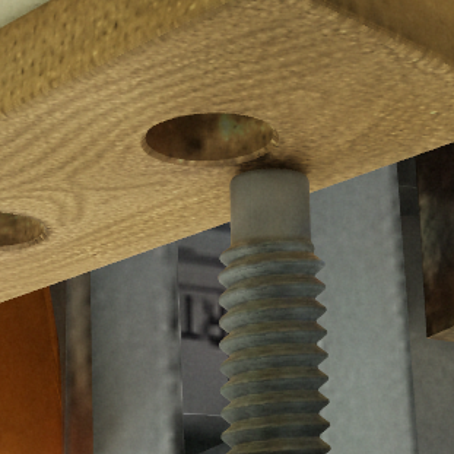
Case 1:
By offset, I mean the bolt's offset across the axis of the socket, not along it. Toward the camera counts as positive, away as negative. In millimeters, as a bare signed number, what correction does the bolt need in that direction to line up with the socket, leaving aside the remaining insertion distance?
9

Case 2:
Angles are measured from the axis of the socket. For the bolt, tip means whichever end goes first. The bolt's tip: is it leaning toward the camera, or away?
toward

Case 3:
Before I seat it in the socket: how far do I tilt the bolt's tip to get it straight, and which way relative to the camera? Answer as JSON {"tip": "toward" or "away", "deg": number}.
{"tip": "away", "deg": 7}

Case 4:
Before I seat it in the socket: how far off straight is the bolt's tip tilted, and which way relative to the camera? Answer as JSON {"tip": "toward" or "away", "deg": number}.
{"tip": "toward", "deg": 7}

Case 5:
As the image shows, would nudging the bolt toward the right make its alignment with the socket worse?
Yes

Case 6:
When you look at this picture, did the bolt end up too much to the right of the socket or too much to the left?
right
